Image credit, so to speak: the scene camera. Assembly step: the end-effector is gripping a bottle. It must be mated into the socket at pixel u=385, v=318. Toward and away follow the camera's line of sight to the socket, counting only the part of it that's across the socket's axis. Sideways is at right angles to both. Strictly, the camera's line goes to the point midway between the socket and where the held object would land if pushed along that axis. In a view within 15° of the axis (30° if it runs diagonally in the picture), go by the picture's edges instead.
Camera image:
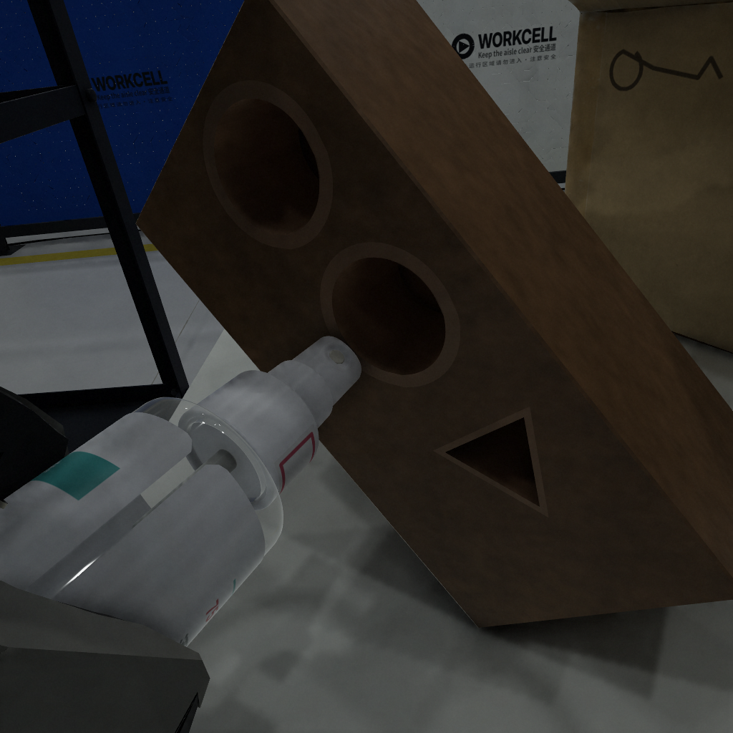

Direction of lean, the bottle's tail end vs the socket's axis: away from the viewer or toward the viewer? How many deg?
Away, 0.8°

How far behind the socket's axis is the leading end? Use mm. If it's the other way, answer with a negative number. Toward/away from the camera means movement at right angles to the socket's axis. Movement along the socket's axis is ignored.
19

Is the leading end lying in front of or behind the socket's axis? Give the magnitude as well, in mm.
Behind, 19 mm
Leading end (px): [339, 358]
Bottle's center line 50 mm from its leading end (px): [204, 479]
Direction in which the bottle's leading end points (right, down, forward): [0.52, -0.50, 0.69]
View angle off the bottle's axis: 47.9°
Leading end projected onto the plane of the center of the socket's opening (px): [344, 354]
